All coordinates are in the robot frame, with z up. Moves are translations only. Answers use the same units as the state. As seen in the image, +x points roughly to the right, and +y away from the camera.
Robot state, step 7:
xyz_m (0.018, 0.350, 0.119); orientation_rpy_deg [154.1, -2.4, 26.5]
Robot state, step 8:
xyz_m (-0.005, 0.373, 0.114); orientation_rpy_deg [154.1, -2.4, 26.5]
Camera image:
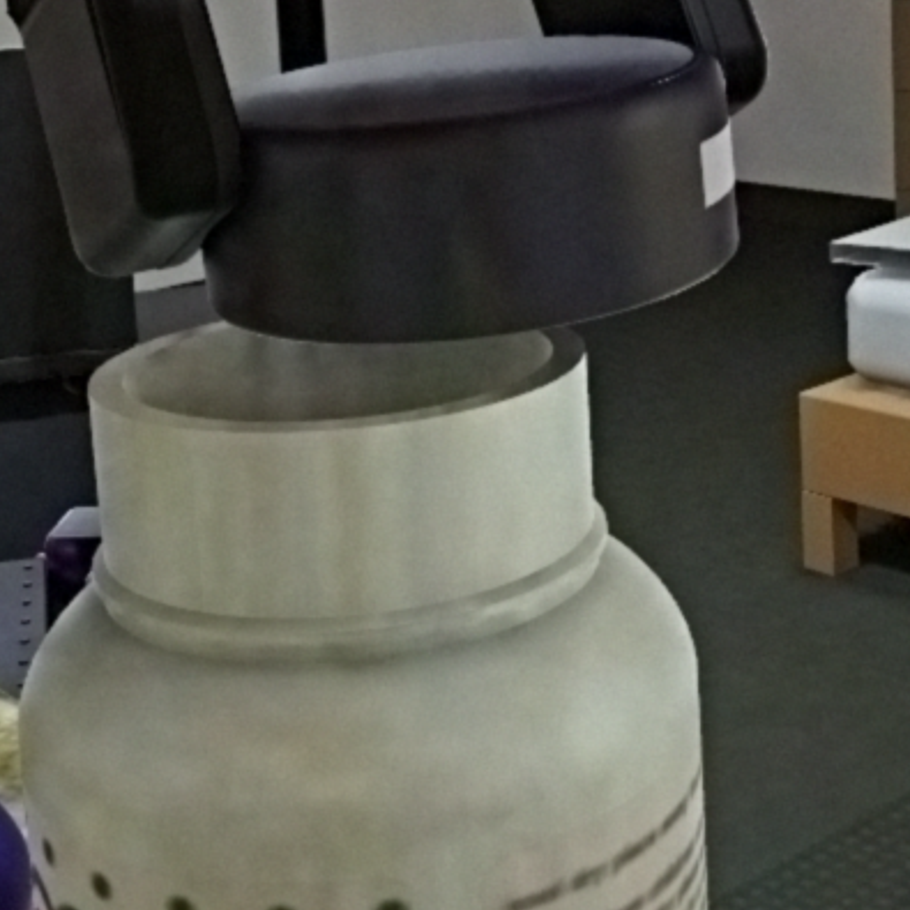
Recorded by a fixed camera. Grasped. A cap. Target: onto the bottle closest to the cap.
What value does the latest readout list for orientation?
[154.1, -2.4, 26.5]
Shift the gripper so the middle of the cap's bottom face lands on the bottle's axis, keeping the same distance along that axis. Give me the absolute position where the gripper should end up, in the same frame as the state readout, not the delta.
(-0.015, 0.367, 0.114)
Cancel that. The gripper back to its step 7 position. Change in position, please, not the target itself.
(0.023, -0.023, 0.005)
